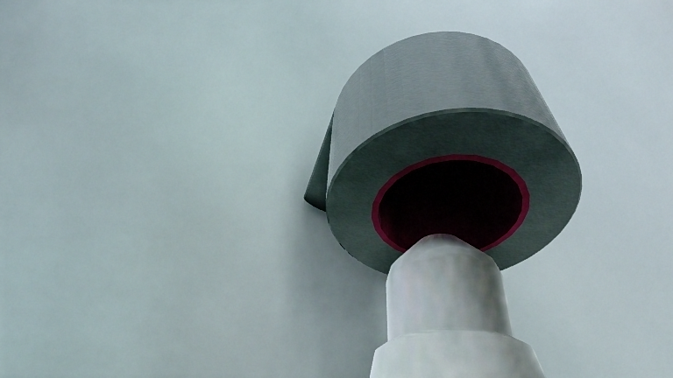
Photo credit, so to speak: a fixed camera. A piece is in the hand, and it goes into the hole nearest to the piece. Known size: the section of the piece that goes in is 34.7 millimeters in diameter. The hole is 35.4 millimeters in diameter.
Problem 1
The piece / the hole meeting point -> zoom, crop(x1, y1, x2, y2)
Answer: crop(250, 58, 570, 378)
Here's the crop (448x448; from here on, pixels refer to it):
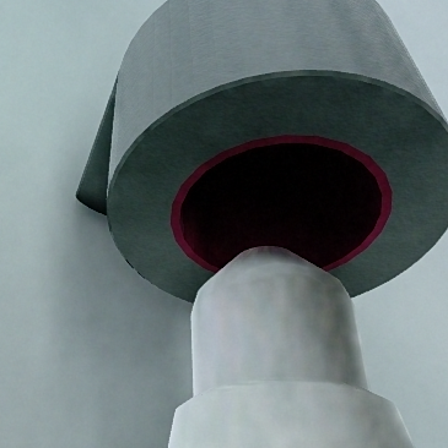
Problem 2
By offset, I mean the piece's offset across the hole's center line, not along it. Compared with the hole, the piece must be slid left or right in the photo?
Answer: Right
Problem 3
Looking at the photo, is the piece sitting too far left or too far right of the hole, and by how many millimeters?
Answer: Too far left, 4 mm
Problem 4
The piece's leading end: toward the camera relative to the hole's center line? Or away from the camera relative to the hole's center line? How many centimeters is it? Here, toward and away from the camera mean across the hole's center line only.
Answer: Away, 0.1 cm
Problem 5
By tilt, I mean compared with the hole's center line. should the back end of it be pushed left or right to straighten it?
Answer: right
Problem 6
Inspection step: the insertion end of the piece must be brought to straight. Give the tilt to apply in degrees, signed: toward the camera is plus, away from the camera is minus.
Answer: -11.1°
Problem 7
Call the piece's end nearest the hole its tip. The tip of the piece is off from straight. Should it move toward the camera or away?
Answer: away
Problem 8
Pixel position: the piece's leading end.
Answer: [264, 259]
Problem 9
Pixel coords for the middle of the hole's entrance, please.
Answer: [278, 218]
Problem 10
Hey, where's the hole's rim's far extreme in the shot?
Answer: [287, 276]
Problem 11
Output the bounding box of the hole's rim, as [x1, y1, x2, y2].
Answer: [179, 143, 381, 277]
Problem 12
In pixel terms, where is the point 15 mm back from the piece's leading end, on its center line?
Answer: [274, 343]
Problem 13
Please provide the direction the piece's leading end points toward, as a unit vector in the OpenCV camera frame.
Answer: [0.04, -0.82, 0.57]
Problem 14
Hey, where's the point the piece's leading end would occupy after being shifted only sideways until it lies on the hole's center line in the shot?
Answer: [285, 254]
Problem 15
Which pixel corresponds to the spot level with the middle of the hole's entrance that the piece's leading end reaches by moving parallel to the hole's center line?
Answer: [258, 223]
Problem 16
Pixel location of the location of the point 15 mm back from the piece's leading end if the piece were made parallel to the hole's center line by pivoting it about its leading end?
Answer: [276, 335]
